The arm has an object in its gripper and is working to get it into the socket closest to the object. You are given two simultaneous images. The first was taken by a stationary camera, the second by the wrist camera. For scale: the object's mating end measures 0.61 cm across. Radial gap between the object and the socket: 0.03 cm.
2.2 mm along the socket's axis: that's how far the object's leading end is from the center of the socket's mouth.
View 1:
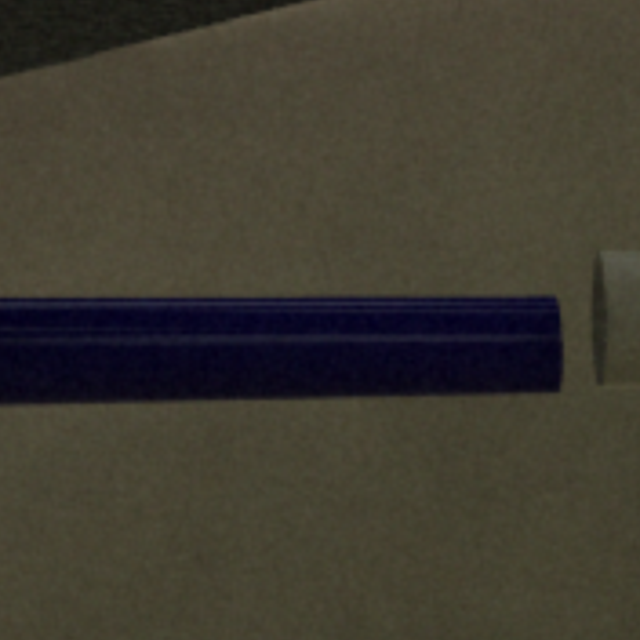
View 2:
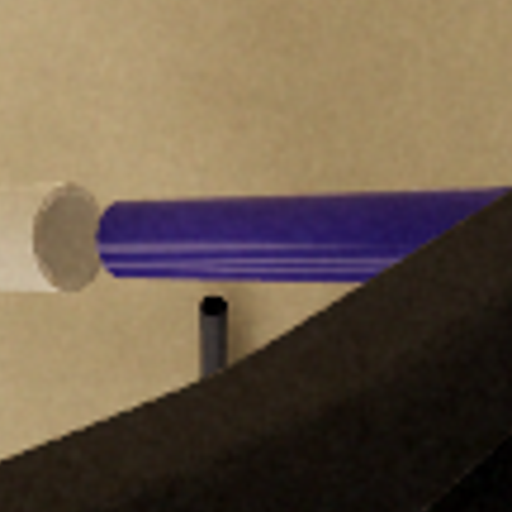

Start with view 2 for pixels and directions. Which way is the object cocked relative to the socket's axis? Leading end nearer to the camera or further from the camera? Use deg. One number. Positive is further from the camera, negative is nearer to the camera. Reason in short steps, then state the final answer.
Leading end at (122, 239)
20 mm back along its center line: (341, 237)
If it were straight, that would be at (341, 240)
The difference has a component of 0.6 px further from the camera
At about 8.01 px/mm, that's 0.6 / 8.01 = 0.1 mm
Its tail end leans asin(0.1 / 20) = 0° that way
=> 0
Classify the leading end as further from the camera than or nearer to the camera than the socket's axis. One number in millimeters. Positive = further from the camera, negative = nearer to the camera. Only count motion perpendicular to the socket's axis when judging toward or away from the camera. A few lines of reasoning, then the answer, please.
View 2: leading end at (122, 239), socket at (70, 238)
View 1: leading end at (557, 345), socket at (599, 319)
Let g be the gap along the axis, d the offset away from view 2's camera, and s the offset downward in view 2
s ≈ 0.1 mm
In view 2 it looks 4.0 mm out along the axis: 0.72 g + 0.7 d = 4.0
In view 1 it looks 2.6 mm out along the axis: 0.99 g + 0.1 d + 0.06 s = 2.6
Solving: g = 2.3 mm, d = 3.4 mm
=> 3.4
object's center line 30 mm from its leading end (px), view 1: (42, 351)
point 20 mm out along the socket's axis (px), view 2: (285, 239)
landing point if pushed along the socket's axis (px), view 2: (101, 239)
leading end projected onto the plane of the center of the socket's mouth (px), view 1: (593, 345)
